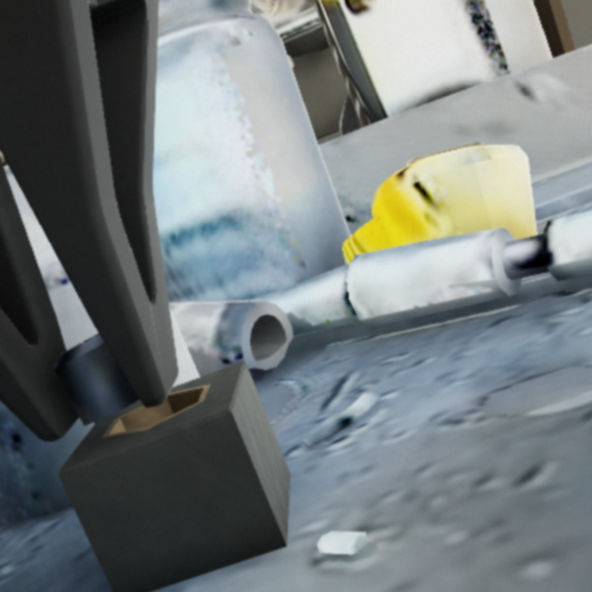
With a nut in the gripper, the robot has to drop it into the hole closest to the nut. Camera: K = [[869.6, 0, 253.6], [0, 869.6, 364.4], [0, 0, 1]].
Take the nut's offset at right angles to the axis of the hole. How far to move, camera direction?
2.4 mm toward the camera.
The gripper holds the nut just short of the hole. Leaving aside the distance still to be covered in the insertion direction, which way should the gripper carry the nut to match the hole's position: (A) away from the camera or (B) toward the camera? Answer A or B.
B
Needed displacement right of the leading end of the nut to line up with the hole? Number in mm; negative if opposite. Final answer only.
4.0
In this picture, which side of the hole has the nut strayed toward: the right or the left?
It has strayed toward the left.
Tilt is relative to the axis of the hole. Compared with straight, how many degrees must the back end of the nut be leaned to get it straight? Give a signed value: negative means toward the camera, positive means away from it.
-5°
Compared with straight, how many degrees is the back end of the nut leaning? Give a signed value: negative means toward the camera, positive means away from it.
+5°
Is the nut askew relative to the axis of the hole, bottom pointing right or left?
right
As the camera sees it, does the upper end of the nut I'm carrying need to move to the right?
Yes
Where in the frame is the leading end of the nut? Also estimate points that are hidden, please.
[127, 401]
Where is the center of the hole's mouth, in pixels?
[157, 410]
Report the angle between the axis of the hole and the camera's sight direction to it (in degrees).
78°
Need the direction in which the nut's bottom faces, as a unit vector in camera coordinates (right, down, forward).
[0.46, 0.87, 0.14]
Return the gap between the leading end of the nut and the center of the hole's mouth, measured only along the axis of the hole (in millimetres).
3.1 mm
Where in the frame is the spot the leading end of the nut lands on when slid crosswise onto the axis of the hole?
[150, 394]
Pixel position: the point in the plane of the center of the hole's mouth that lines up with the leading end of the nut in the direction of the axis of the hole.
[134, 417]
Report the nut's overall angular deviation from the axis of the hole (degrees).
7°
